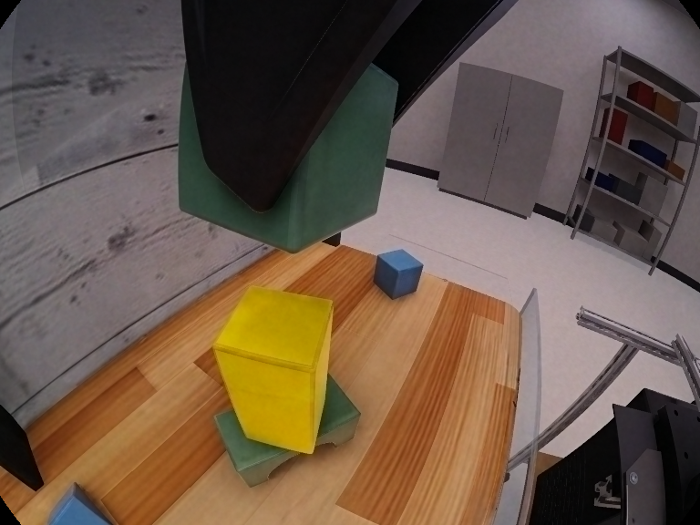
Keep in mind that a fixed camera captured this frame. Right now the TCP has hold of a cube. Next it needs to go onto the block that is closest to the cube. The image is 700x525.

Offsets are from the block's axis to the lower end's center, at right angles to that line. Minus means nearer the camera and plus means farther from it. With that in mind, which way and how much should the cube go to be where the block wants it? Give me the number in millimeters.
+7.4 mm
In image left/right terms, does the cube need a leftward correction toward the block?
Yes
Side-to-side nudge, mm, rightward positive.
-1.9 mm
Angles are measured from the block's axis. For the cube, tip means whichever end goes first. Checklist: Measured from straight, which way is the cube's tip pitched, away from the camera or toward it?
The tip is pitched 6° toward the camera.
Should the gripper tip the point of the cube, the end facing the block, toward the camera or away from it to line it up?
Away from it
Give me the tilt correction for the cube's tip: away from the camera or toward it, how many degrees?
Away from the camera, 6°
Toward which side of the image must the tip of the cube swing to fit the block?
Right
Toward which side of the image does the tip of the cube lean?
Left
